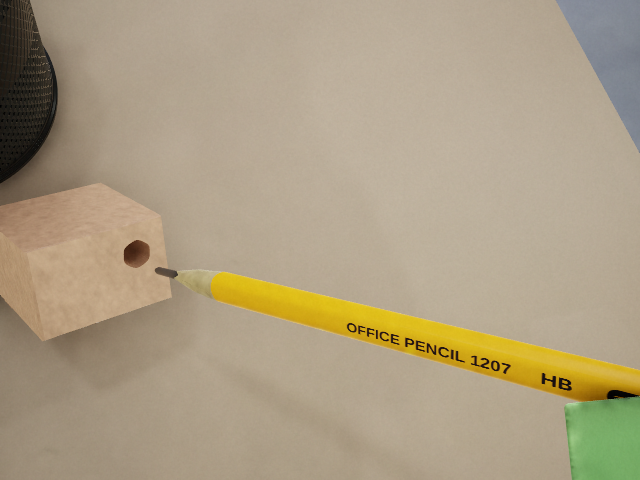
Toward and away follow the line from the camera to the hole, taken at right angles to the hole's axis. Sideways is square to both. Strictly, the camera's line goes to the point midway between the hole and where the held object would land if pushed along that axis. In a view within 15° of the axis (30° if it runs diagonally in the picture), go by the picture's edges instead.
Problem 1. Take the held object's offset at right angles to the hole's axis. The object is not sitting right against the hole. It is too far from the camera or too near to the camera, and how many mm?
Too near to the camera, by 3.7 mm.
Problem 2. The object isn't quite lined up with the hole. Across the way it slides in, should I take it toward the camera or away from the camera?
away
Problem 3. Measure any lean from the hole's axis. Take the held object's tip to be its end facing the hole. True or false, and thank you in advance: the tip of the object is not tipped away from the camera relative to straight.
True
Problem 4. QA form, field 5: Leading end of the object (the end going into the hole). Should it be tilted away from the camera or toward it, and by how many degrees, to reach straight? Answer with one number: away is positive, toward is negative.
3.8°
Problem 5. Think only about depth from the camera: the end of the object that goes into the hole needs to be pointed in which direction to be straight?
Away from the camera
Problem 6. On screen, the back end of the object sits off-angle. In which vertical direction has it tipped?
Up
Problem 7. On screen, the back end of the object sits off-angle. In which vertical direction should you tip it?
Down
